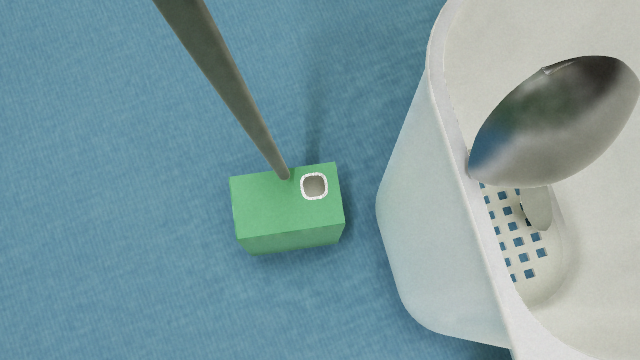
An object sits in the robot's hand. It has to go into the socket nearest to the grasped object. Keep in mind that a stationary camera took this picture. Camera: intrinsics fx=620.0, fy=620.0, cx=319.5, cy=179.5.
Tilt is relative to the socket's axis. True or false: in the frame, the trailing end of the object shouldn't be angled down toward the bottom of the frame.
False
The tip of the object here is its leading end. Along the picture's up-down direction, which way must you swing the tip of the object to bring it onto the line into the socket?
Upward
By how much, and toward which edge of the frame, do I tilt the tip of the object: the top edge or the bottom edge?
3° toward the top edge
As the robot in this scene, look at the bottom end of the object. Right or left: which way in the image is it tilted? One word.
right
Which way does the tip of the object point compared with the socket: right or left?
Right
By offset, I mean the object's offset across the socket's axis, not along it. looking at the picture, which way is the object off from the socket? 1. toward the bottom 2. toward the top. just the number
2
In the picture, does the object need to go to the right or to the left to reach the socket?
It needs to go to the right.
